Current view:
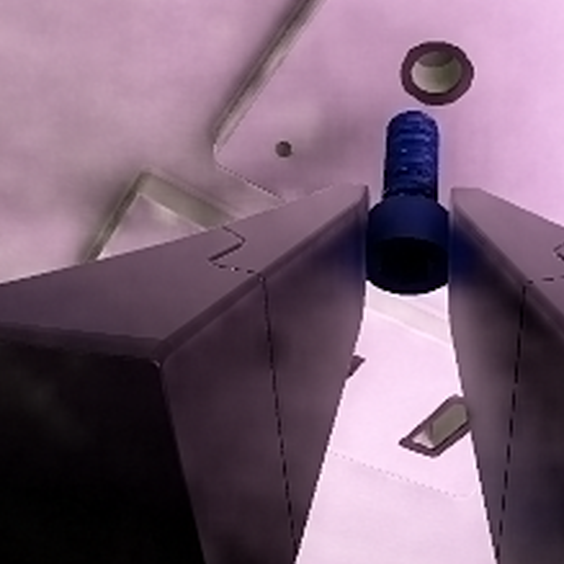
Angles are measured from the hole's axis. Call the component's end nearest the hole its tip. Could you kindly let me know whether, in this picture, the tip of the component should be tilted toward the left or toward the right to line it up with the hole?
The tip should be tilted toward the left.

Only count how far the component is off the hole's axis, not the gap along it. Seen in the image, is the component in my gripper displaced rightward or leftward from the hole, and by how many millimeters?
Leftward, 4.6 mm

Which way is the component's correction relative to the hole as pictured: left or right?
Right

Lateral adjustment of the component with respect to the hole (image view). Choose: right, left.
Right

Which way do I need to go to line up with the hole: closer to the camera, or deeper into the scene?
Closer to the camera.

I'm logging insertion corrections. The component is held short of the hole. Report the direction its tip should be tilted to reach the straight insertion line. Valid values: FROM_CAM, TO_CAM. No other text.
FROM_CAM

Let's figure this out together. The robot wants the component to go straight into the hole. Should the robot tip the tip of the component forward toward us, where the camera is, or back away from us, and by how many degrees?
Back away from us, 8 degrees.

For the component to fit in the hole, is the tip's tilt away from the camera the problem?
No
